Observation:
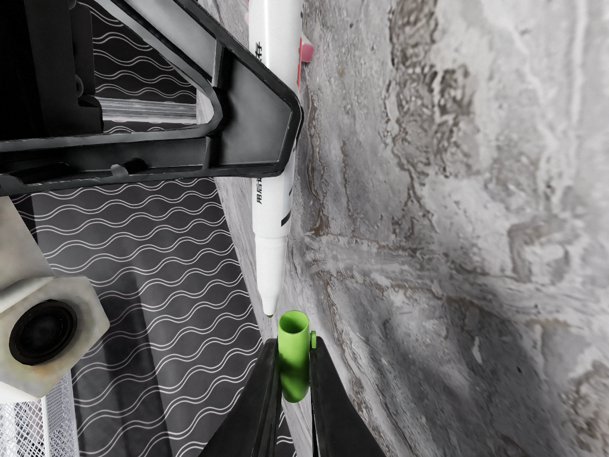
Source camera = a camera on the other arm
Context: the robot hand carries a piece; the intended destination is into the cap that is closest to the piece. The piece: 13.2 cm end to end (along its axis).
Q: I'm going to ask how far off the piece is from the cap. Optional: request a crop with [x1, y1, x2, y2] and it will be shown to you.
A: [190, 240, 320, 370]
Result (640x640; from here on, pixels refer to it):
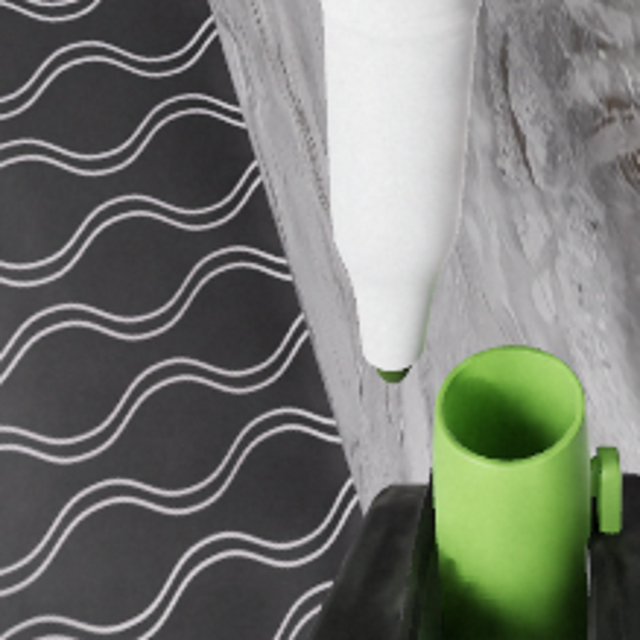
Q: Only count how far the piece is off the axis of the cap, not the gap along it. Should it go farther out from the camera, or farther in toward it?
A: Farther out from the camera, 2 mm.
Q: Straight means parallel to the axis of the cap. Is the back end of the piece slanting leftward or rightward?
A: It slants rightward.
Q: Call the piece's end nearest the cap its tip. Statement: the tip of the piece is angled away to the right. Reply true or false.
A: false
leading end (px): x=392, y=379
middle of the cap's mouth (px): x=510, y=402
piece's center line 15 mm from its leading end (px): x=397, y=202
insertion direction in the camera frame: [0.00, 0.90, 0.44]
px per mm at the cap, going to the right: 13.9
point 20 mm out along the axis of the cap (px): x=503, y=179
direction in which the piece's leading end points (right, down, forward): [-0.08, 0.90, 0.43]
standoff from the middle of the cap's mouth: 5 mm
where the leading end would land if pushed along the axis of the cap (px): x=398, y=434
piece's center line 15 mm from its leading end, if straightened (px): x=375, y=203
